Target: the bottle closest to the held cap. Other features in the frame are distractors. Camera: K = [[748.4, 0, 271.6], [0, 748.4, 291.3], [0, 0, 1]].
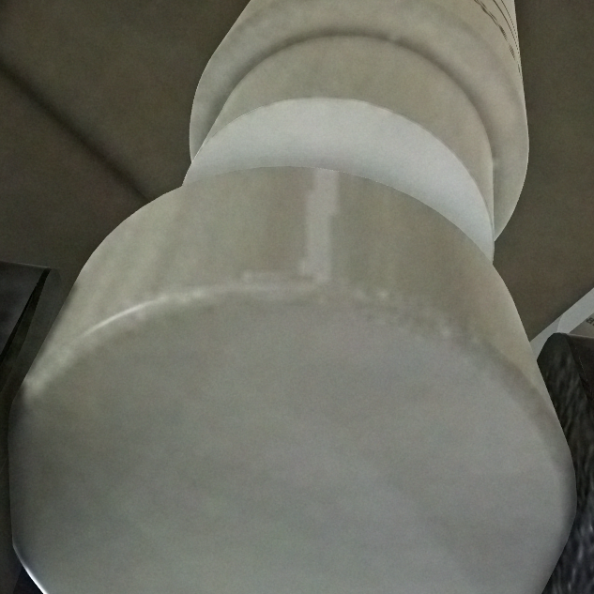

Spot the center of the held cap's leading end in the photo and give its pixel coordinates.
[290, 384]

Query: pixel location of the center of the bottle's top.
[330, 249]

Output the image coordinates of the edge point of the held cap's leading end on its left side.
[56, 342]

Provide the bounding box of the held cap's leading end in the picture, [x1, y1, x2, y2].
[61, 166, 525, 541]

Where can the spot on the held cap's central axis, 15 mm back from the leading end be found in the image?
[284, 500]

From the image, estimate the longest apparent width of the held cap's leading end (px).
464 px

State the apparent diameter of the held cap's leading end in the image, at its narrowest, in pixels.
374 px

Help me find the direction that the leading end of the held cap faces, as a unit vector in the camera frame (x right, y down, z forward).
[0.05, -0.53, 0.85]

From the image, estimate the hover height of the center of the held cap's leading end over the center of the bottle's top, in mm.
26.7 mm

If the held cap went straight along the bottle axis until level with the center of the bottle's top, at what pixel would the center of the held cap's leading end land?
[330, 233]

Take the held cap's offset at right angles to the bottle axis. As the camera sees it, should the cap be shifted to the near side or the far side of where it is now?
the far side

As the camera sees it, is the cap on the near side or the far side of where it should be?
the near side

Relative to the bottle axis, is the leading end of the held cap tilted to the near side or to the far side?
Far side
